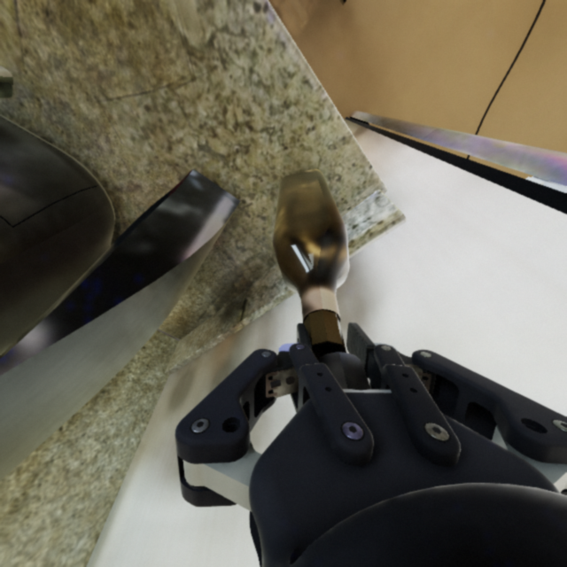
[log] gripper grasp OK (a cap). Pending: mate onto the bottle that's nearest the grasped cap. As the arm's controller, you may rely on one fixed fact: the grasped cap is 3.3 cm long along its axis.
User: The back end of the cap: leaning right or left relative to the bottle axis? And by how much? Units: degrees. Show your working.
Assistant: Leading end at [336, 366]
10 mm back along its center line: [339, 382]
If it were straight, that would be at [339, 382]
The difference has a component of 0.5 px right
At about 1.76 px/mm, that's 0.5 / 1.76 = 0.3 mm
Its back end leans asin(0.3 / 10) = 2° that way, so its leading end points left
So: Right, 2°
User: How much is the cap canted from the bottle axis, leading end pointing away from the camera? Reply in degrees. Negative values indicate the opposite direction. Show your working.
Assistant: Leading end at [336, 366]
10 mm back along its center line: [339, 382]
If it were straight, that would be at [339, 382]
The difference has a component of 0.7 px toward the camera
At about 0.81 px/mm, that's 0.7 / 0.81 = 0.9 mm
Its back end leans asin(0.9 / 10) = 5° that way, so its leading end points away from the camera
So: 5
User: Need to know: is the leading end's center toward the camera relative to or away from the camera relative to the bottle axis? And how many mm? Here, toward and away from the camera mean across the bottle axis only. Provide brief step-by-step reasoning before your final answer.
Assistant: Leading end at [336, 366], bottle at [326, 353]
Gap along the axis ≈ 8.1 mm
Pushed straight on, it lands at [334, 355]
Its miss has a component of 3.0 px away from the camera
Scale that way ≈ 0.87 px/mm
Offset = 3.0 / 0.87 = 3.4 mm
So: Away, 3.4 mm
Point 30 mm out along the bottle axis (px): [333, 402]
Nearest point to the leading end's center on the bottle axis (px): [327, 364]
